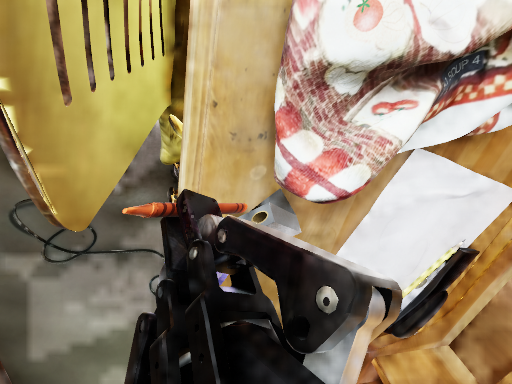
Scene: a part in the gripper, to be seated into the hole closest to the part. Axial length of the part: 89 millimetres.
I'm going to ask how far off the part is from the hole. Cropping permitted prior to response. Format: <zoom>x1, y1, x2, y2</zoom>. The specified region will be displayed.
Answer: <zoom>170, 160, 270, 260</zoom>
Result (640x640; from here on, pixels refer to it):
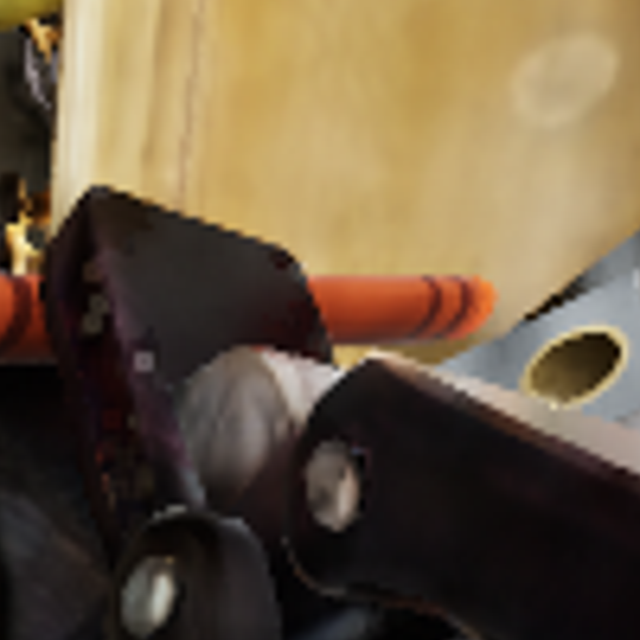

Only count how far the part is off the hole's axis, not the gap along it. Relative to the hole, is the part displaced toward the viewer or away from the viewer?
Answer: Away from the viewer

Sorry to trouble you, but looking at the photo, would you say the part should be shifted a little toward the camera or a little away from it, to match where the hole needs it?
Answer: toward

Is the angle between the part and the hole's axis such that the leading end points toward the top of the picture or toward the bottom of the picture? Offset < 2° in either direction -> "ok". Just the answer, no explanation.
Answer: Up

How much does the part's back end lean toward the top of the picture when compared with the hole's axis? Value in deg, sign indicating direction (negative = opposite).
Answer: -13

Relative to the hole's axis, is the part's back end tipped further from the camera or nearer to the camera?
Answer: Nearer
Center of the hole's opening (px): [574, 367]
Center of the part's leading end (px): [459, 309]
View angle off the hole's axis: 34°
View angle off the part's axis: 36°
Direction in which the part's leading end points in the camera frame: [0.55, 0.04, 0.83]
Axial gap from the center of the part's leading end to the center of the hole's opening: 15.1 mm
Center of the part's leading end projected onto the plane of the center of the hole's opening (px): [533, 338]
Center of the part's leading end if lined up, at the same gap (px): [501, 340]
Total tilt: 14°
